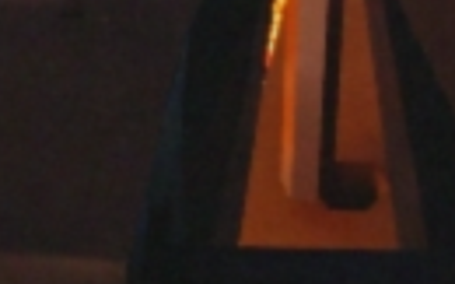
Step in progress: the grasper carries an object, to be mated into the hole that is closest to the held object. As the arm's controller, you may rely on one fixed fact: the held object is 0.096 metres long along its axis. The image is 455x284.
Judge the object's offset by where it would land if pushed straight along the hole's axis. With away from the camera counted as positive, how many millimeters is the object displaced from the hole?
-1.1 mm
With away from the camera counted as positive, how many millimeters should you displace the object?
1.1 mm
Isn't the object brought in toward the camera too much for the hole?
Yes
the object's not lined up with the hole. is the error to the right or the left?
to the left
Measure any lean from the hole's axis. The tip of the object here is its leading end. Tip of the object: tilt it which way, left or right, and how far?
9° to the right
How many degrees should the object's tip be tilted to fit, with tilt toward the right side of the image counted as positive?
9°
